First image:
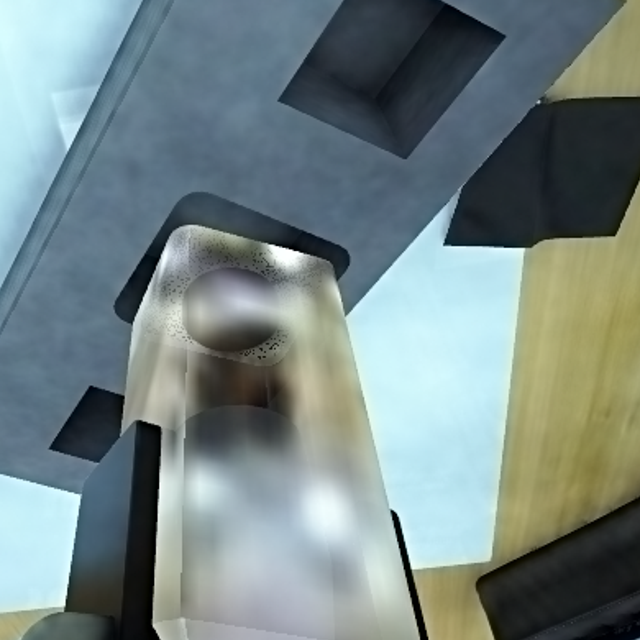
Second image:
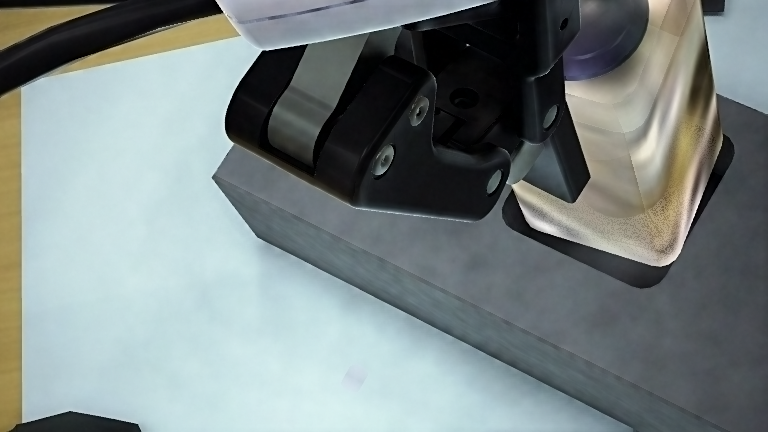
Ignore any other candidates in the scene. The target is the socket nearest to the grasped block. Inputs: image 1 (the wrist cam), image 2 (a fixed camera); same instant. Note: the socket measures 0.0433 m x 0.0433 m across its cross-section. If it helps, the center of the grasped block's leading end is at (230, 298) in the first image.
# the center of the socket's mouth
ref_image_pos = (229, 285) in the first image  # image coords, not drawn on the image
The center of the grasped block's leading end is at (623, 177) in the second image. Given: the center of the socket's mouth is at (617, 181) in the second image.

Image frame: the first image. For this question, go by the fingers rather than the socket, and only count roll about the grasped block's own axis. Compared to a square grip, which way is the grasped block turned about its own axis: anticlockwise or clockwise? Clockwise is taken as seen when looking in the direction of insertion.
Anticlockwise
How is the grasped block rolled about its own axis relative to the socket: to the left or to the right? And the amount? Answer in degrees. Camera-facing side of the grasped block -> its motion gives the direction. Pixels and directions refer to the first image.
Left, 8°
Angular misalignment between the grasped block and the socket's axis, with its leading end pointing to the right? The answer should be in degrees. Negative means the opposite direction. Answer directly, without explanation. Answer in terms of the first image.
1
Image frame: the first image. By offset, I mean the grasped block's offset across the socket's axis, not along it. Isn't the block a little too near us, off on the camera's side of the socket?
No
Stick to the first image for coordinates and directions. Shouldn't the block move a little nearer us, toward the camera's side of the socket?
Yes
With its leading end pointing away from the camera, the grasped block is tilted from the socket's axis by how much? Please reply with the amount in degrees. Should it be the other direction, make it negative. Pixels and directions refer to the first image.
-1
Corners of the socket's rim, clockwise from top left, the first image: (188, 184), (360, 253), (263, 368), (106, 315)
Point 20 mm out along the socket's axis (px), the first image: (235, 356)
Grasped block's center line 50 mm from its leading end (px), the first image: (240, 523)
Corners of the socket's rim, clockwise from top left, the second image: (582, 73), (743, 141), (653, 296), (492, 220)
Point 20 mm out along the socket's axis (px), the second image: (605, 144)
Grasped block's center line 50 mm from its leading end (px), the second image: (596, 80)
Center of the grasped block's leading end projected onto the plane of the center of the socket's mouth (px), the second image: (624, 181)
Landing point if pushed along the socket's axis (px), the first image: (229, 291)
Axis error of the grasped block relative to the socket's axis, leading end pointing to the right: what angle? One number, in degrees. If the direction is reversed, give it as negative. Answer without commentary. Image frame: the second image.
-1
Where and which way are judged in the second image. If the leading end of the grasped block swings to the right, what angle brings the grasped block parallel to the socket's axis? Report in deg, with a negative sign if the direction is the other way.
1
